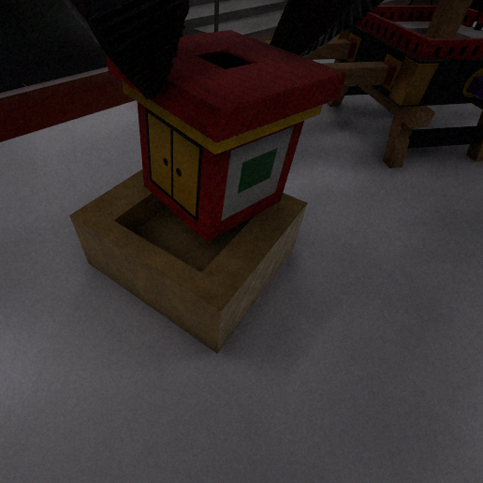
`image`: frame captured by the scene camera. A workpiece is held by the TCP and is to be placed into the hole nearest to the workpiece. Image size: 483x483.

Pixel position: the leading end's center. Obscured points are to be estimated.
[212, 193]
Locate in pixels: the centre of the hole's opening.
[190, 213]
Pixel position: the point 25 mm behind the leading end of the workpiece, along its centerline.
[216, 153]
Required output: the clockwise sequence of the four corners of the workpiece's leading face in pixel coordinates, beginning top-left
[143, 186], [216, 157], [280, 201], [206, 243]
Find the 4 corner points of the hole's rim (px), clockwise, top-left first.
[113, 220], [183, 170], [263, 206], [201, 272]
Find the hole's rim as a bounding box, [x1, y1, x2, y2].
[113, 170, 263, 272]
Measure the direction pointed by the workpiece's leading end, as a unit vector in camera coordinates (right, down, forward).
[-0.08, 0.70, 0.71]
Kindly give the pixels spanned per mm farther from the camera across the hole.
1.3
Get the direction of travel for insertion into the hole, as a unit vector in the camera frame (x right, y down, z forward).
[-0.03, 0.70, 0.72]
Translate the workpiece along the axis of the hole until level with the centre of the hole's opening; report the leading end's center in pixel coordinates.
[212, 197]
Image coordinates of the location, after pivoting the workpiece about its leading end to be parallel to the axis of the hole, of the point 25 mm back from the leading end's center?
[213, 154]
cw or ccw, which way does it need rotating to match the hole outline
ccw
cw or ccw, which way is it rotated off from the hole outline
cw
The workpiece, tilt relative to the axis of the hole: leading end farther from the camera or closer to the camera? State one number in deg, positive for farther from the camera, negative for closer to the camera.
-1
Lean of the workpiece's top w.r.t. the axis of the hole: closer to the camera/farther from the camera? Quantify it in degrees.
1° farther
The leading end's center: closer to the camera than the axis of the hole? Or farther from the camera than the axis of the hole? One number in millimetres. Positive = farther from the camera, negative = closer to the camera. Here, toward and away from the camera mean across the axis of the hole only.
13.7
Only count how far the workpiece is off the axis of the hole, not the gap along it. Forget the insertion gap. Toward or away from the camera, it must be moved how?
Toward the camera
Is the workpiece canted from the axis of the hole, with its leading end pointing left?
yes
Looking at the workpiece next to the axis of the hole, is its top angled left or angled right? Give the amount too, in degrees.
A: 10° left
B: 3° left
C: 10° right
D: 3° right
D
